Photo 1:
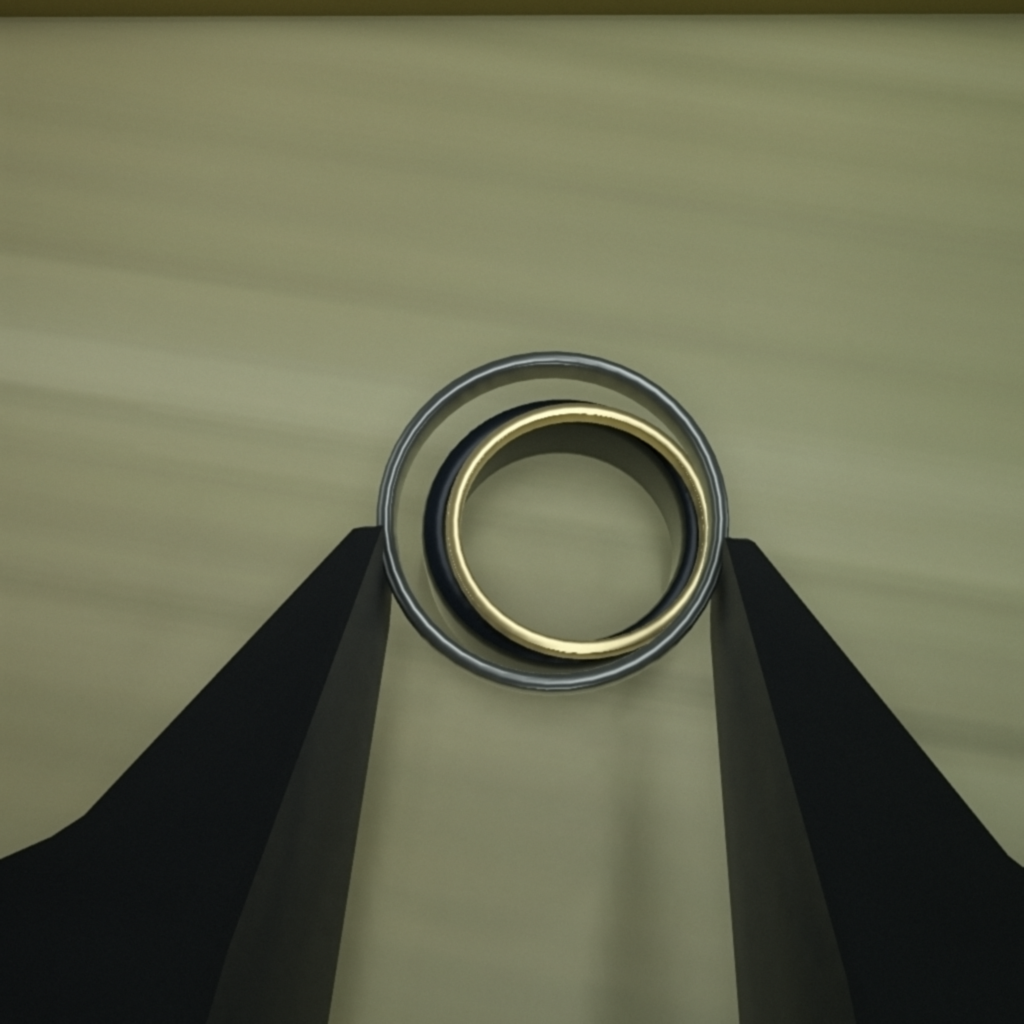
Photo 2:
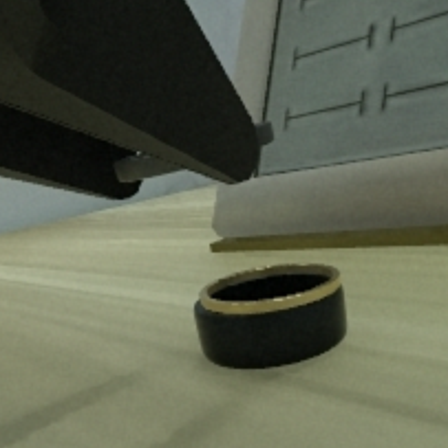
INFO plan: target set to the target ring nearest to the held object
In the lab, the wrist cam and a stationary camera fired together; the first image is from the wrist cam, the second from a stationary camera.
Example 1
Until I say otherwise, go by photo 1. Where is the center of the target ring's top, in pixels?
(581,521)
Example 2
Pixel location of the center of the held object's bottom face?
(551,523)
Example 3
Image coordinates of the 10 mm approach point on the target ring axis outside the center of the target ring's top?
(588,471)
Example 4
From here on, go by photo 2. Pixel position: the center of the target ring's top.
(268,280)
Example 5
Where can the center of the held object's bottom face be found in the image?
(197,160)
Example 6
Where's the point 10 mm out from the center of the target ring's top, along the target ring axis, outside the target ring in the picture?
(257,213)
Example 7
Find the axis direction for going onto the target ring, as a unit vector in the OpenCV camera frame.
[0.16, 0.92, 0.35]
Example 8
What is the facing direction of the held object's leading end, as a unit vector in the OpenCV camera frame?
[0.24, 0.88, 0.41]
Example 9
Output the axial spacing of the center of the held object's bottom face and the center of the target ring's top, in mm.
19 mm
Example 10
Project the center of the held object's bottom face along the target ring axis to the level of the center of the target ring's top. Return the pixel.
(224,294)
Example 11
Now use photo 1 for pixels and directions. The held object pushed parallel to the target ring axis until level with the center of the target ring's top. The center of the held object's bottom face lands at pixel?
(544,609)
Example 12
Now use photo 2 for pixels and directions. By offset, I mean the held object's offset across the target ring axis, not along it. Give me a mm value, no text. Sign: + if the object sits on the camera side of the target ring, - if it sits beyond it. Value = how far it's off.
4
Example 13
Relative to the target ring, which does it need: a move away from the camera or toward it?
away
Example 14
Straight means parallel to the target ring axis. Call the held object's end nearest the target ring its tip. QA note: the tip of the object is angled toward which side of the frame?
Right
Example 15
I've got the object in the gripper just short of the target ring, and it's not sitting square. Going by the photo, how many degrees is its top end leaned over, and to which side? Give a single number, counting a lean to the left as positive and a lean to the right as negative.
5°
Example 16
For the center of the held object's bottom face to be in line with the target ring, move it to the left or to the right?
right
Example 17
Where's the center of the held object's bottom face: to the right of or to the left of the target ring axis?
left
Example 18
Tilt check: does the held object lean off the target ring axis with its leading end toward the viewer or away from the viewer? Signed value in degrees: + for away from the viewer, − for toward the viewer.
3
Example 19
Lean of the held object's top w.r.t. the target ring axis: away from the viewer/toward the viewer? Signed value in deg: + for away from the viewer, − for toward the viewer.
-3
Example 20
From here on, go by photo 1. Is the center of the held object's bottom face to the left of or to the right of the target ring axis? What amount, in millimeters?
left, 2 mm
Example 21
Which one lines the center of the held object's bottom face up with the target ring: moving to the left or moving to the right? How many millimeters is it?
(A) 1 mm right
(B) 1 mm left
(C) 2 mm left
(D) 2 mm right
D
